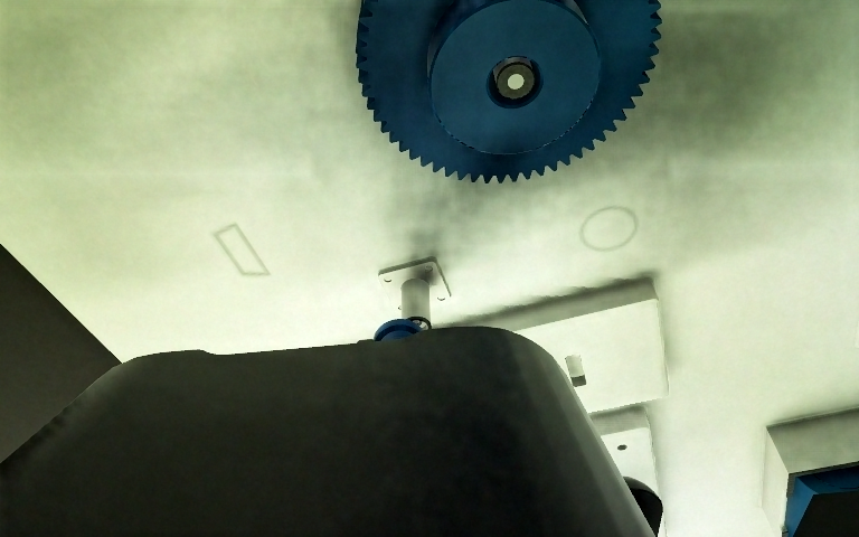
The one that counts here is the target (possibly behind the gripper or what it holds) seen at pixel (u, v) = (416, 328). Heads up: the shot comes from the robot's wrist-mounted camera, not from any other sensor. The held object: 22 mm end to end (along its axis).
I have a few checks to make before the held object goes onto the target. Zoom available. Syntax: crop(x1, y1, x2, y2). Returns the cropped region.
crop(340, 270, 460, 390)
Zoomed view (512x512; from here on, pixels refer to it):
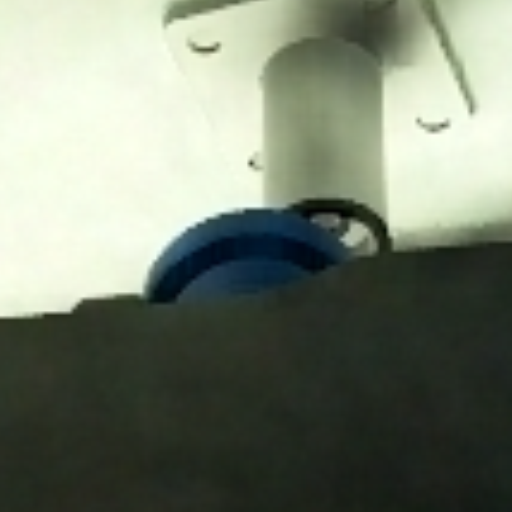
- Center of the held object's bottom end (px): (257, 307)
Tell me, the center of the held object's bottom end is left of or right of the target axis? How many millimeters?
4.4 mm left
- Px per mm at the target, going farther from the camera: 10.4
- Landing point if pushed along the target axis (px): (257, 250)
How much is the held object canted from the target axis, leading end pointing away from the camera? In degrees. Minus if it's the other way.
20
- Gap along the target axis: 4.9 mm
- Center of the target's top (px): (325, 248)
